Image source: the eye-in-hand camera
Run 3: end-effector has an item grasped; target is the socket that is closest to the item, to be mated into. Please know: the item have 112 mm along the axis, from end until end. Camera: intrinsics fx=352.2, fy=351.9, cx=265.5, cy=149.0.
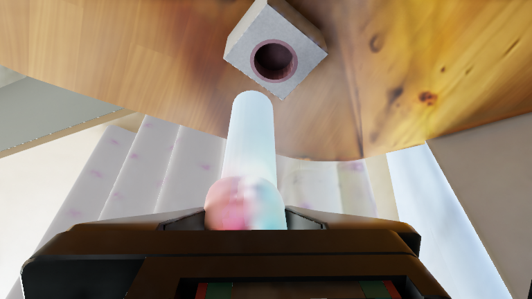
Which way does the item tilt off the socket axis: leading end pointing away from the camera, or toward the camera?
away
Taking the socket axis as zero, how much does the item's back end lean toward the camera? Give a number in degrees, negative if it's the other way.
6
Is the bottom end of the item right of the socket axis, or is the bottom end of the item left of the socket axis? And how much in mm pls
13 mm left
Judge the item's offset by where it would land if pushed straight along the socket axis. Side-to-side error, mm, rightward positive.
-13 mm
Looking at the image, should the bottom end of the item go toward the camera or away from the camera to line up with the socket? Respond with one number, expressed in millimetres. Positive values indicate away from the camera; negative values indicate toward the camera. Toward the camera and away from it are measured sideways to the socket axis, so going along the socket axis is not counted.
-15
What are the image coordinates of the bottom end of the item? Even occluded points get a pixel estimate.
(252, 108)
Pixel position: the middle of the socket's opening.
(273, 62)
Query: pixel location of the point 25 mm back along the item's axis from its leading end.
(251, 129)
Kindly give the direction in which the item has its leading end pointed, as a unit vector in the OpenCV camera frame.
[0.00, -0.55, 0.83]
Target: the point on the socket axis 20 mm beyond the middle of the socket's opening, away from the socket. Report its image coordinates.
(274, 77)
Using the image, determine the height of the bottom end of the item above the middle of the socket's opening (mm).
30
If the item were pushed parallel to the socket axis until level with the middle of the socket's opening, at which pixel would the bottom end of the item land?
(254, 83)
